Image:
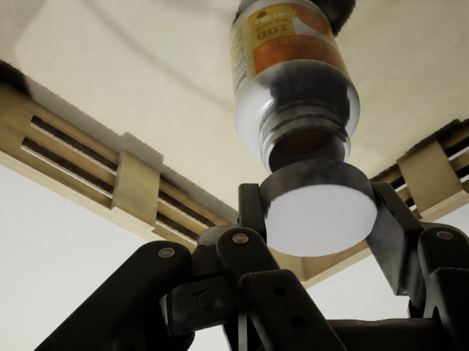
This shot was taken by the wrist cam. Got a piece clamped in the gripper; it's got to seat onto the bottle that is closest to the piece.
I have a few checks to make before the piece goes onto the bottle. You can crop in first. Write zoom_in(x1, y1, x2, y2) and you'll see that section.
zoom_in(170, 0, 460, 290)
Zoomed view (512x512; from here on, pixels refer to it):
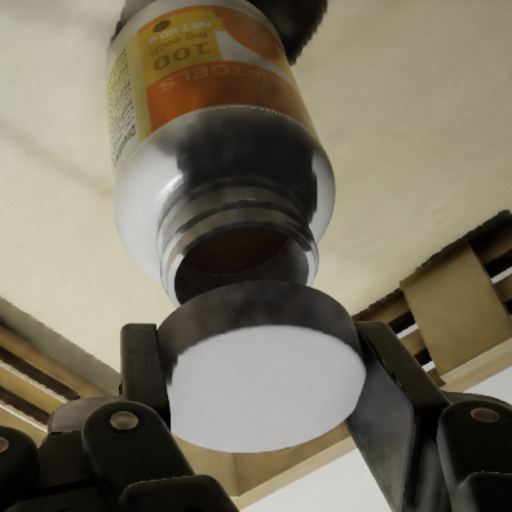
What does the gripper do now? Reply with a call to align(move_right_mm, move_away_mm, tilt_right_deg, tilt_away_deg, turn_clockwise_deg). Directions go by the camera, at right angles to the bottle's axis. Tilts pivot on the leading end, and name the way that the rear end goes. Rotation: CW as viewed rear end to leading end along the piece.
align(1.3, 11.7, 3, -3, 0)
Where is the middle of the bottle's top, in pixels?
(241, 280)
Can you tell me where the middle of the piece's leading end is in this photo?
(251, 351)
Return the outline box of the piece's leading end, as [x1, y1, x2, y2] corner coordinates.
[148, 279, 356, 411]
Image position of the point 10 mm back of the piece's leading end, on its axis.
(258, 391)
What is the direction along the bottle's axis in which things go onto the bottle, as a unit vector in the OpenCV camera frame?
[-0.05, -0.70, 0.72]
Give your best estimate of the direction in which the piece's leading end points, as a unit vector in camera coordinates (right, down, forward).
[-0.02, -0.74, 0.67]
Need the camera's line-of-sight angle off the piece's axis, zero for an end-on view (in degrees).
51°
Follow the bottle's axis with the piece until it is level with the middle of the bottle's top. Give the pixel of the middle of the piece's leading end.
(227, 244)
